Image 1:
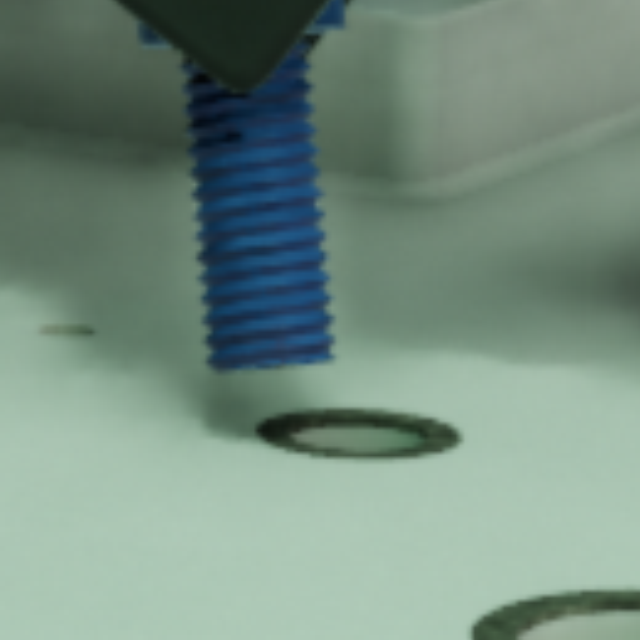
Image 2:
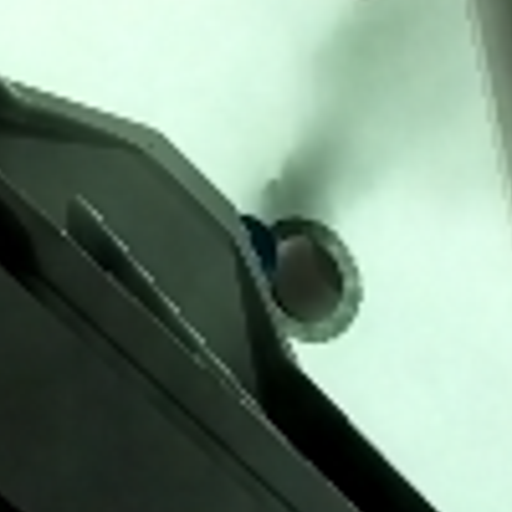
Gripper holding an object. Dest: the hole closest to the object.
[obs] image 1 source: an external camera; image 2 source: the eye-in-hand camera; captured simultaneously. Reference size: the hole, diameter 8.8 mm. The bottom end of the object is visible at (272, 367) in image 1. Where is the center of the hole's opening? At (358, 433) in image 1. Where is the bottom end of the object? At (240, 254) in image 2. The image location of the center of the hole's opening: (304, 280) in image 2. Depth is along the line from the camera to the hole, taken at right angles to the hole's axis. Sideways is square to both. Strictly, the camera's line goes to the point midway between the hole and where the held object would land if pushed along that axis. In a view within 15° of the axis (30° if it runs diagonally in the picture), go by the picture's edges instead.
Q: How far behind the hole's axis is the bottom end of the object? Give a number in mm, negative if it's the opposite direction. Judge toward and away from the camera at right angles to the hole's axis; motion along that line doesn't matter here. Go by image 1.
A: -2
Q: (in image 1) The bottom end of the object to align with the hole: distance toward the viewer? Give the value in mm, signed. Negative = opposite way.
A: -2
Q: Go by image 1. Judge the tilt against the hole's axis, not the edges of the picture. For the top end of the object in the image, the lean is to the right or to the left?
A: left
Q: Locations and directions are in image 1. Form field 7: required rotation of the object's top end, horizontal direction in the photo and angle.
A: Right, 8°
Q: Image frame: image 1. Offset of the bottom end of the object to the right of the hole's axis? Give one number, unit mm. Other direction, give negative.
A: -5
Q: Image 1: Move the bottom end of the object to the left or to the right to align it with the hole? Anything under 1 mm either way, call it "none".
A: right
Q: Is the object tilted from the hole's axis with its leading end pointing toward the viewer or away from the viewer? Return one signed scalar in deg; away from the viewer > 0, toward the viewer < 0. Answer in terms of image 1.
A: -14
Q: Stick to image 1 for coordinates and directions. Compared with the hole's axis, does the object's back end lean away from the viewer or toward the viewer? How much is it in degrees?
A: 14° away
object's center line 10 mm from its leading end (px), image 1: (256, 205)
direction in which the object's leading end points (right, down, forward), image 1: [0.10, 0.99, 0.06]
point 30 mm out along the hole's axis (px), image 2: (137, 370)
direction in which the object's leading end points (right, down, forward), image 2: [0.44, 0.17, 0.88]
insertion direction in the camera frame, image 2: [0.54, -0.09, 0.84]
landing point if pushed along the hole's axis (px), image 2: (262, 243)
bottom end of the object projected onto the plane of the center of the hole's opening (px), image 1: (269, 437)
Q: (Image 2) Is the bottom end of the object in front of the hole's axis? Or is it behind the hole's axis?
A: behind
